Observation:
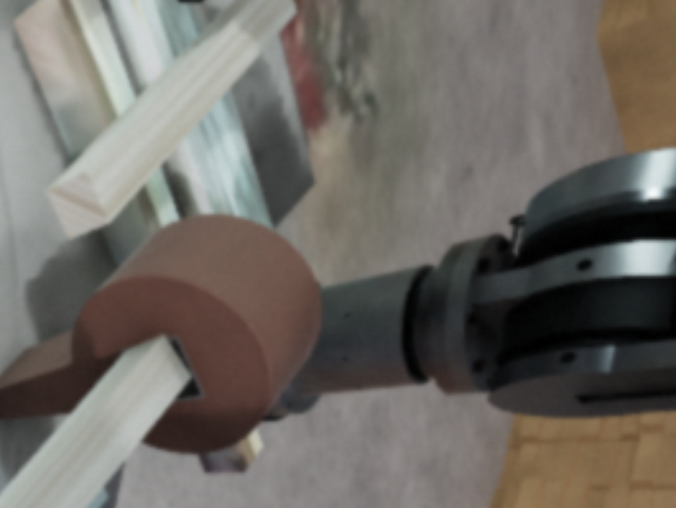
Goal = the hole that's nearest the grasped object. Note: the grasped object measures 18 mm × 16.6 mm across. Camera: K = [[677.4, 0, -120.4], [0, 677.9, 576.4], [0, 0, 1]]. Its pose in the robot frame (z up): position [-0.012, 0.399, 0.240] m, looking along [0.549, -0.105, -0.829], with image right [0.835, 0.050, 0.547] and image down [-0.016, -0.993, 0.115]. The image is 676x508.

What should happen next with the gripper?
Roll the grasped object 10 degrees clockwise, as seen from its back end. Shift the grasped object 3.0 mm right and 2.6 mm farther from the camera. Then push it straight in.
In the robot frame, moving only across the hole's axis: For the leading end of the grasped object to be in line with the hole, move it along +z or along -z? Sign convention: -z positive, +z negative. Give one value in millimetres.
0.4
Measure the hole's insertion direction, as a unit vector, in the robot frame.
[0.72, 0.69, 0.00]
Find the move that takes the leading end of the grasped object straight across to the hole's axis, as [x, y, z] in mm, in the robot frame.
[2.7, -2.9, -0.4]
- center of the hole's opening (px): (161, 373)
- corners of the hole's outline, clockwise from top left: (123, 352), (176, 339), (201, 395), (149, 403)
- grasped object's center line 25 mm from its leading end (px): (120, 409)
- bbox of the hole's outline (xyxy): [123, 339, 201, 403]
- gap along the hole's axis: 0.2 mm
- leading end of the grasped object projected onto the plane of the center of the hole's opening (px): (158, 363)
